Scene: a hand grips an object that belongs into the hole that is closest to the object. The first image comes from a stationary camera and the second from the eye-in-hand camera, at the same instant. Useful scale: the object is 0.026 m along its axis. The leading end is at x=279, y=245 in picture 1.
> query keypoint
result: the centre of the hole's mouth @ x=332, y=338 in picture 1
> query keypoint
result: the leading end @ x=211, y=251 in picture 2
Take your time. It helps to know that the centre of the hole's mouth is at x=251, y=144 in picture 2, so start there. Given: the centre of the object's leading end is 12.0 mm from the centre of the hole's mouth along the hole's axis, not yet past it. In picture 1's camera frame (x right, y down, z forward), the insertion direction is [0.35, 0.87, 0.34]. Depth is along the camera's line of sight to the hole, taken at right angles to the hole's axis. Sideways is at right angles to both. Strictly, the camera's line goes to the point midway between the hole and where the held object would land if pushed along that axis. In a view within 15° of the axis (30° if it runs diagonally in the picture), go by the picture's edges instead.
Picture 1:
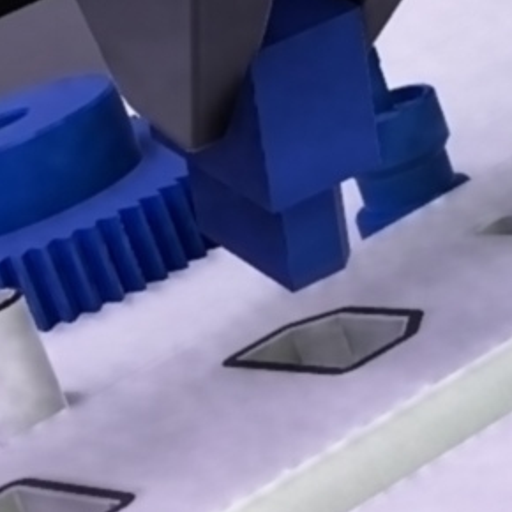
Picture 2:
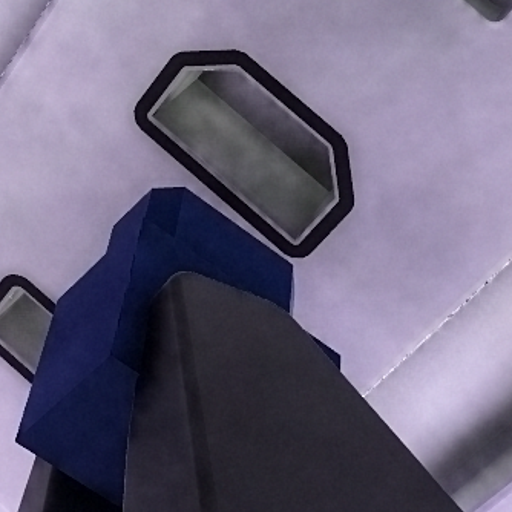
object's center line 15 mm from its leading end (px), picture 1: x=257, y=105
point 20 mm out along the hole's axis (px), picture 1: x=262, y=150
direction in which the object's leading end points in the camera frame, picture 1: [0.14, 0.80, 0.59]
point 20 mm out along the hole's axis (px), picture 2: x=169, y=232
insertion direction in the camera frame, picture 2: [0.39, -0.37, 0.84]
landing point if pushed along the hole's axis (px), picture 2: x=256, y=198
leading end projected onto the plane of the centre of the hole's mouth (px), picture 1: x=321, y=359
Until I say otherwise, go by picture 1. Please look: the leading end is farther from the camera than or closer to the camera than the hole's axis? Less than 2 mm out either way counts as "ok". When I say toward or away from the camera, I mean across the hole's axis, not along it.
closer
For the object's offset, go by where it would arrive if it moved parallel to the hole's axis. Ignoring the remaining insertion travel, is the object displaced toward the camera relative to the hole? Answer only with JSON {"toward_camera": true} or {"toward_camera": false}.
{"toward_camera": true}
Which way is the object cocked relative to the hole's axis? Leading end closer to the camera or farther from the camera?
farther
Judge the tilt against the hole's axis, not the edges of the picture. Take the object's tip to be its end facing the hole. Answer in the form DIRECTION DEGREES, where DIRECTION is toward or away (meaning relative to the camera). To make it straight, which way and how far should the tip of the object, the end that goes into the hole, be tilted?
toward 16
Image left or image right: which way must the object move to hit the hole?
Image right
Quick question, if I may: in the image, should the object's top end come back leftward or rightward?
It should come back 10° leftward.
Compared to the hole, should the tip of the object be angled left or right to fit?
Right.
